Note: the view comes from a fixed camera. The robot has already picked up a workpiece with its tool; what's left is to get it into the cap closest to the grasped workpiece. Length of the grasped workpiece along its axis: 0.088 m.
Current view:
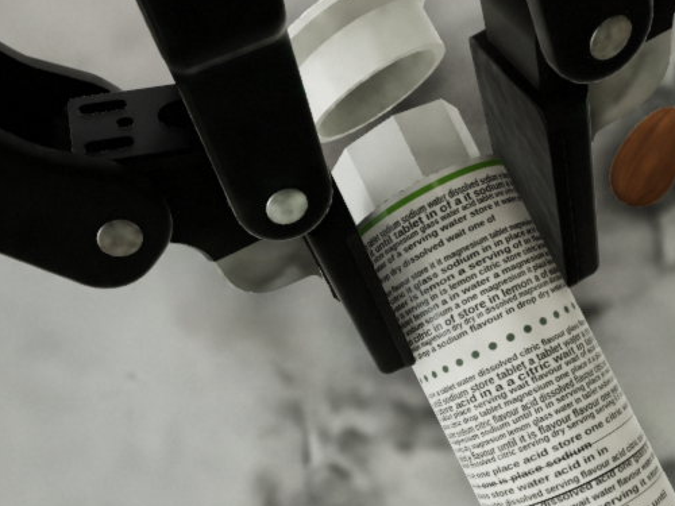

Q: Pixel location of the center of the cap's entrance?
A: (377, 95)
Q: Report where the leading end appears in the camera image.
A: (393, 140)
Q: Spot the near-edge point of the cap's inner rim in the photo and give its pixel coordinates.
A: (367, 78)
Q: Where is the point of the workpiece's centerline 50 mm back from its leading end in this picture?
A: (526, 403)
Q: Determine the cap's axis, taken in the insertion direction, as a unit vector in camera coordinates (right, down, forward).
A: [-0.53, -0.85, -0.03]
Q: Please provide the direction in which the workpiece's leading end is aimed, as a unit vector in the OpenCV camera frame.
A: [-0.44, -0.90, 0.05]
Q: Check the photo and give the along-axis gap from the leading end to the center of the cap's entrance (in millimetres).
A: 10.0 mm
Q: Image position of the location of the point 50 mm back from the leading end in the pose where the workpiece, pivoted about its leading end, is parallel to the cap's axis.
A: (544, 389)
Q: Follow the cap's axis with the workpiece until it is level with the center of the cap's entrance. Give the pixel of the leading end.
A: (362, 89)
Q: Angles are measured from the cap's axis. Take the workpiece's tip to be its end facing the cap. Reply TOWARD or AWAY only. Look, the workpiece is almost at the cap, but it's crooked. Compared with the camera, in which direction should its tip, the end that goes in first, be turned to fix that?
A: TOWARD
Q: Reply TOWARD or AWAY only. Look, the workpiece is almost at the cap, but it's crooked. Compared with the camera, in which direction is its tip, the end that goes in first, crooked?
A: AWAY
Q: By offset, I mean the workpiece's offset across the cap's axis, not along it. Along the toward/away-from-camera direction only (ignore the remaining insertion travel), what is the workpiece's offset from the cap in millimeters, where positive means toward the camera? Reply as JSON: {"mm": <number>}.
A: {"mm": 8.8}
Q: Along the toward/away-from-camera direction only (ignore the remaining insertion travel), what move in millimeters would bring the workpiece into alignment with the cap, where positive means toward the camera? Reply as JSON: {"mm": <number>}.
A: {"mm": -8.8}
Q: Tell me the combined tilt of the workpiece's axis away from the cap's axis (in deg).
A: 7°
